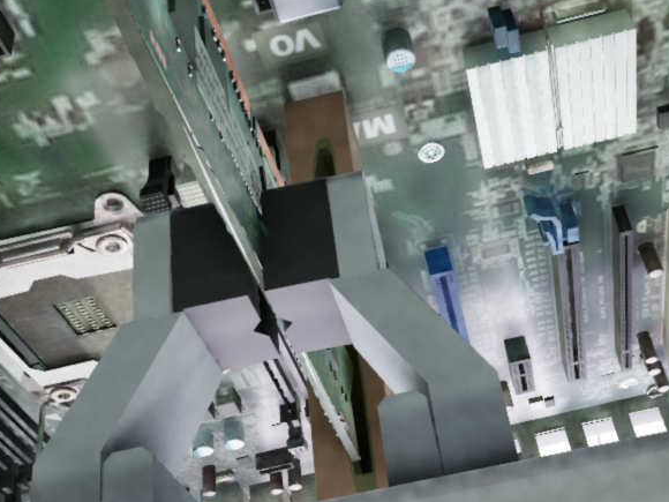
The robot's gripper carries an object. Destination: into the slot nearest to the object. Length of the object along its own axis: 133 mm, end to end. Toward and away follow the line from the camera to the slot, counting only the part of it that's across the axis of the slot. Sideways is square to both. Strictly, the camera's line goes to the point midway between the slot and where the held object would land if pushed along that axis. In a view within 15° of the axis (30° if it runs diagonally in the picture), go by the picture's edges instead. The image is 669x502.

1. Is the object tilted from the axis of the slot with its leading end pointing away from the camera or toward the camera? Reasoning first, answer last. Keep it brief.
If it were straight, the object would be seen about 32° from end-on
It's seen about 23° from end-on
Its rear end leans 32 - 23 = 9° toward the camera, so its leading end points away from the camera
So: away
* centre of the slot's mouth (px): (351, 400)
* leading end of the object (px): (346, 387)
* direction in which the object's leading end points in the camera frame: [0.13, 0.53, 0.84]
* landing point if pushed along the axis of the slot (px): (351, 398)
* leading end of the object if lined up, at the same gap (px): (346, 389)
